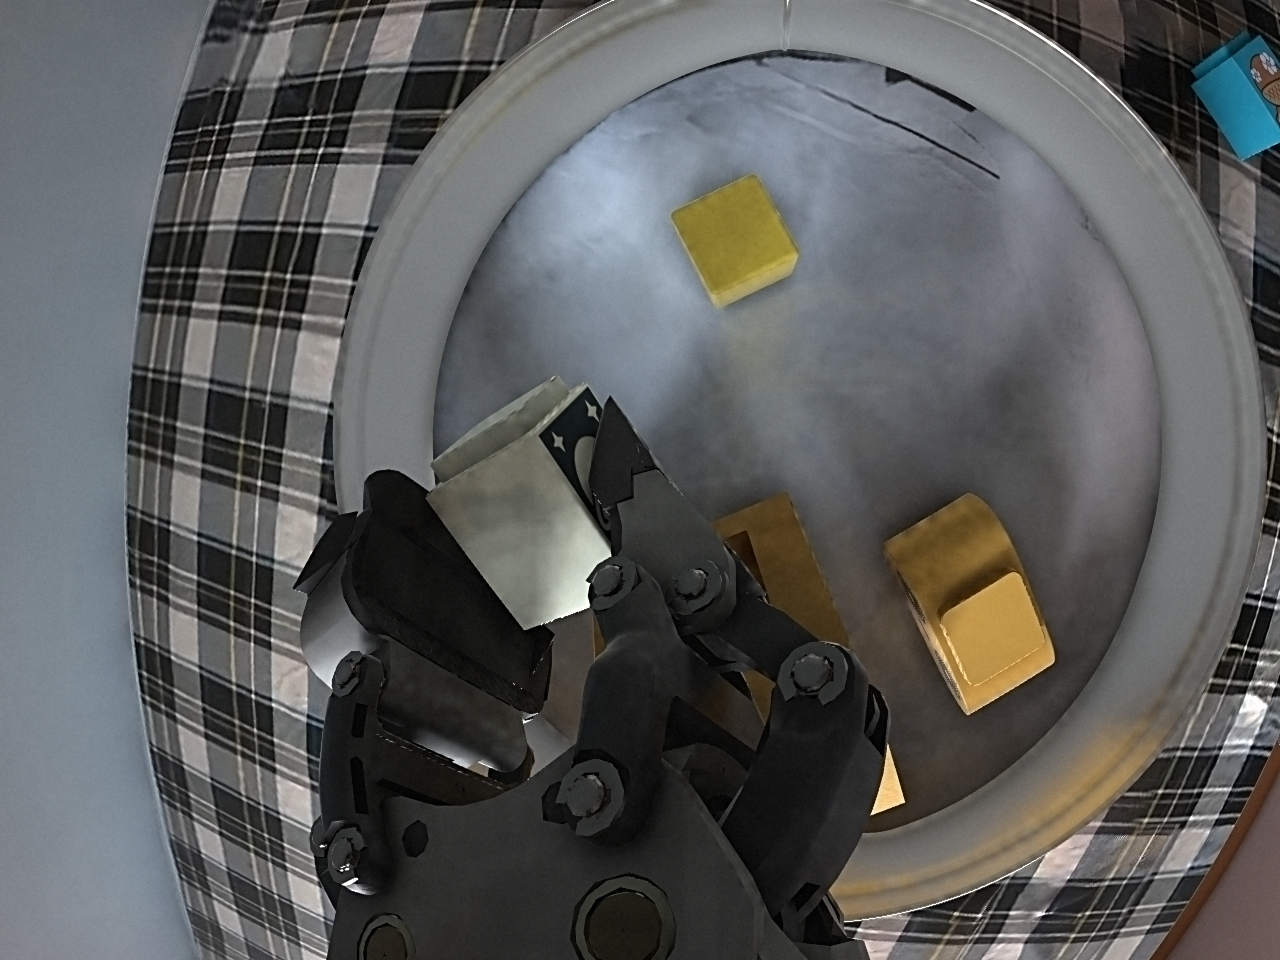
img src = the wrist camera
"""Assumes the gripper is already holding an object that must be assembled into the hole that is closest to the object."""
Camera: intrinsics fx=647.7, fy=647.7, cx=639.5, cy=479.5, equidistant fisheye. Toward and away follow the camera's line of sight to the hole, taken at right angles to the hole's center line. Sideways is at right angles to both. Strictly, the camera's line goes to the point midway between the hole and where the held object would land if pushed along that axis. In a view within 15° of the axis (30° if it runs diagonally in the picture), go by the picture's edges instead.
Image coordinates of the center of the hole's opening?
[698, 597]
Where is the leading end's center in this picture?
[599, 570]
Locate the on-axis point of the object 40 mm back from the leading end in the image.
[497, 422]
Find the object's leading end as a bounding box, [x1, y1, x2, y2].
[523, 512, 671, 631]
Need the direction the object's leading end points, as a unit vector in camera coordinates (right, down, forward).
[0.52, 0.81, 0.26]
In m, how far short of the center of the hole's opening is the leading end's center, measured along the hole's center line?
0.0252 m
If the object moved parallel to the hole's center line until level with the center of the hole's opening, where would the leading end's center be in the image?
[646, 633]
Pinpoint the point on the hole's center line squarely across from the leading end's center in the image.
[658, 530]
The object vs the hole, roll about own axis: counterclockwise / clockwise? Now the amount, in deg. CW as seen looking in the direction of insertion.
Clockwise, 12 degrees
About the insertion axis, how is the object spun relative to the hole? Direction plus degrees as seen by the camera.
CW 12°
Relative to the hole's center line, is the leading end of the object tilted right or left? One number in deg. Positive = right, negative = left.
1
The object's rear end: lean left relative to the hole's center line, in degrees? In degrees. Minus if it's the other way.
1
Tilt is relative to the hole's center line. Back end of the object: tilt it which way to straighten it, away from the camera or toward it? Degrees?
Toward the camera, 19°
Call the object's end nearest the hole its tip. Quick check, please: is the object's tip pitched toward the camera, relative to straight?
Yes
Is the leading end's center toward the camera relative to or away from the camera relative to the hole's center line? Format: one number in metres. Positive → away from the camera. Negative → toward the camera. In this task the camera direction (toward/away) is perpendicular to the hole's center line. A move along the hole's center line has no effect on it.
-0.0004
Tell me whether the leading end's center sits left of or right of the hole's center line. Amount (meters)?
Left, 0.0160 m
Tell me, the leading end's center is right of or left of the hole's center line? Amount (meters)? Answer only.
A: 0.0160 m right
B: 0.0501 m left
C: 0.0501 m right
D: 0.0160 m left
D
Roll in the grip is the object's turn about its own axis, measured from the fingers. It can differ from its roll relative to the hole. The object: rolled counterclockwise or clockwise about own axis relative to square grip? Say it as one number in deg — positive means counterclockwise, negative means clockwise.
-10
